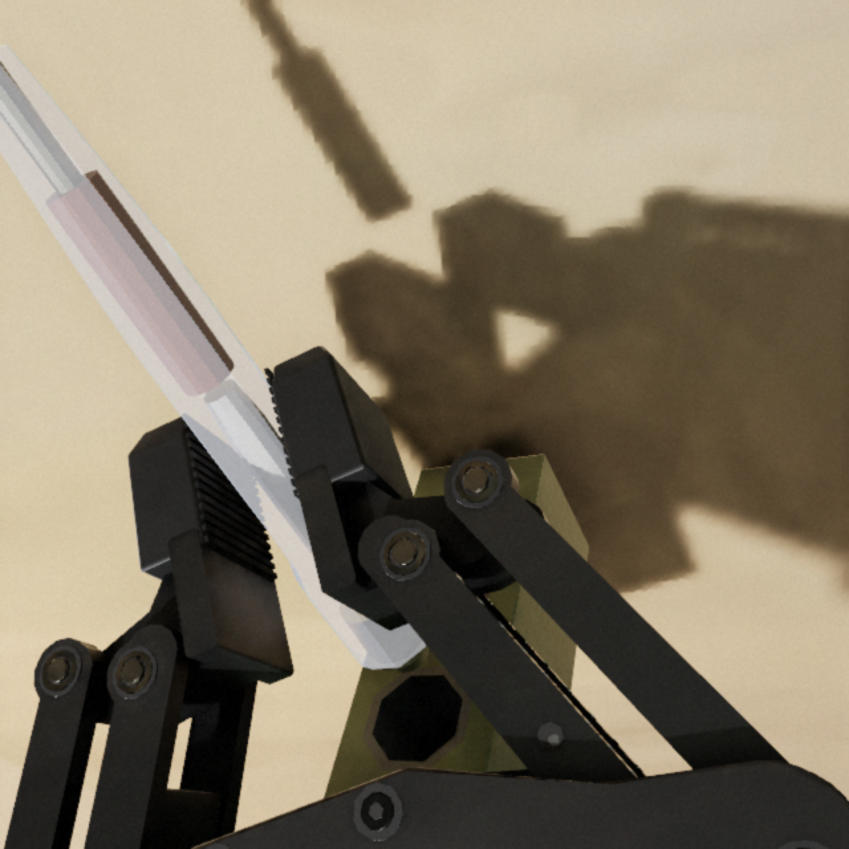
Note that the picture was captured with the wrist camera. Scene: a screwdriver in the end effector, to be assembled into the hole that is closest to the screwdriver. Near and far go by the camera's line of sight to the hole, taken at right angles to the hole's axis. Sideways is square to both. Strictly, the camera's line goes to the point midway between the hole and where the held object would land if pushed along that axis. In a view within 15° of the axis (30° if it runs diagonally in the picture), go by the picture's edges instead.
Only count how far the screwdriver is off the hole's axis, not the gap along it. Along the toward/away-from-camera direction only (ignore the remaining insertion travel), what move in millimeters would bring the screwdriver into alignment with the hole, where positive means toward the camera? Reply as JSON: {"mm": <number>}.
{"mm": 2.8}
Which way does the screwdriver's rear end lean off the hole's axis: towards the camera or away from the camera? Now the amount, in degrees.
6° away
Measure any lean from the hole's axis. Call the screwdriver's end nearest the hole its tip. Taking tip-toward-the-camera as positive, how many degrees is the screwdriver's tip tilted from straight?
6 degrees
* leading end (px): (412, 657)
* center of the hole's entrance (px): (417, 716)
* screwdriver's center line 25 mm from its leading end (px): (329, 543)
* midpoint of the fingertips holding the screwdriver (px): (251, 394)
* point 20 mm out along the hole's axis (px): (357, 643)
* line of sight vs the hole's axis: 39°
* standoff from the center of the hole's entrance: 7.6 mm
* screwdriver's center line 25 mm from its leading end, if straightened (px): (334, 555)
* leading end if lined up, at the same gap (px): (395, 690)
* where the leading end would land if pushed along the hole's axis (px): (432, 684)
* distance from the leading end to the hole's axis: 5.6 mm
